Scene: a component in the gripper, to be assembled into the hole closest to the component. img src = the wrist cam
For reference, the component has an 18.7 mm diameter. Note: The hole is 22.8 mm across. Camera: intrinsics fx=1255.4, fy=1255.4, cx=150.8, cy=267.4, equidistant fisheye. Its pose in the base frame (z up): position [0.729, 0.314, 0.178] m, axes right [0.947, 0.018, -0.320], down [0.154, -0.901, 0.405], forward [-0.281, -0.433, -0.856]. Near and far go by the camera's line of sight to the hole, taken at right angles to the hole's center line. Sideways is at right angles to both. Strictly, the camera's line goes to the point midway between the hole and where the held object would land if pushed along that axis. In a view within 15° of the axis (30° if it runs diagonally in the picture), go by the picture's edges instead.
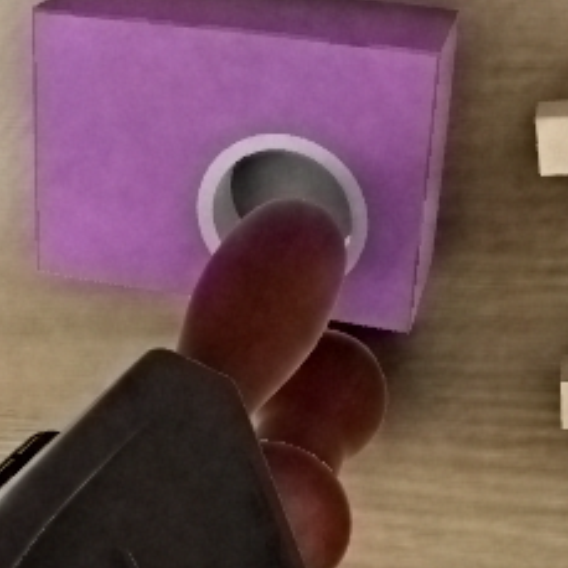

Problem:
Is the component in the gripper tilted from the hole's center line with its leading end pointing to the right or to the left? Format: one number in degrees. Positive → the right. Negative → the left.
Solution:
0
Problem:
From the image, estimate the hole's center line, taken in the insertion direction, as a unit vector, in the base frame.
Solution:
[0.00, 0.00, -1.00]
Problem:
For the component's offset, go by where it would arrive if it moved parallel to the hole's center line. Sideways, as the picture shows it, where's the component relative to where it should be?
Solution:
Too far right
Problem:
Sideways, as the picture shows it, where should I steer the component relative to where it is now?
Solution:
Further left
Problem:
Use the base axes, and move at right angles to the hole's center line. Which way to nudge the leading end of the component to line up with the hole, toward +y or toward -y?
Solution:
+y
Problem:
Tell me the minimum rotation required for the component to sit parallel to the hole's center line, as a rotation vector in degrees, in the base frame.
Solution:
[0, 0, 0]
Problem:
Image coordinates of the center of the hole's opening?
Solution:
[281, 217]
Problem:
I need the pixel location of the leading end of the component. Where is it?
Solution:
[294, 246]
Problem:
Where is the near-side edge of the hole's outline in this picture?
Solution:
[314, 160]
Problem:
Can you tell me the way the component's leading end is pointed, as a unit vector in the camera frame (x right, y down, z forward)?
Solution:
[0.32, -0.41, 0.85]
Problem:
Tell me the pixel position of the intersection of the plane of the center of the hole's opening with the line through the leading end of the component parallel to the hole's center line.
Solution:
[306, 225]
